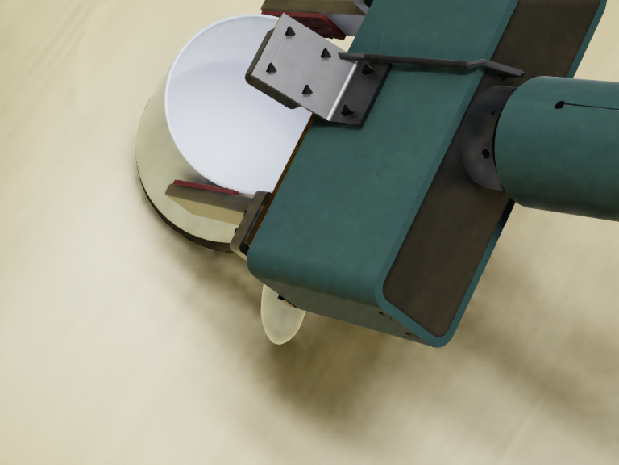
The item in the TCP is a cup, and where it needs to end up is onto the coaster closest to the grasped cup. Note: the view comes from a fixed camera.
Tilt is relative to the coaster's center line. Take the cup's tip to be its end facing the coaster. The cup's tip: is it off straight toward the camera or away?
Away, by 6°.
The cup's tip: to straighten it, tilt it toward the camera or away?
Toward, by 6°.
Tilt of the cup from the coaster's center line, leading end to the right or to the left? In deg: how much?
Left, 8°
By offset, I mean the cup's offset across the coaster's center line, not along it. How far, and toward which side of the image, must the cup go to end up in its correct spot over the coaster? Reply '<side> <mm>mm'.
right 6.9mm
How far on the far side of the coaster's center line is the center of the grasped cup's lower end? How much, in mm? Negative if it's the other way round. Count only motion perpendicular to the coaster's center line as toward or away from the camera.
-4.4
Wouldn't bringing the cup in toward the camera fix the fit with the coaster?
No
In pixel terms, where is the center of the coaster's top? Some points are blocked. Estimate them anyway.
(242, 148)
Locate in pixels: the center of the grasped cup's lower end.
(228, 151)
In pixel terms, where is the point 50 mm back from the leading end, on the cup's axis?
(243, 126)
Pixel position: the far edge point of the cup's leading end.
(224, 61)
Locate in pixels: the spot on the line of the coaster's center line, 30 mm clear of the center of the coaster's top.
(242, 127)
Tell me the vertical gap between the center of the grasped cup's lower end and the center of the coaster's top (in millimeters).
9.7 mm
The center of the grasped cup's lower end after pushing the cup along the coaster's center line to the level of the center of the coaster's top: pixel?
(228, 157)
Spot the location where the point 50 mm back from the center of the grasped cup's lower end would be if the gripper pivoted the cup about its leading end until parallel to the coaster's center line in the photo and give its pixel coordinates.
(226, 116)
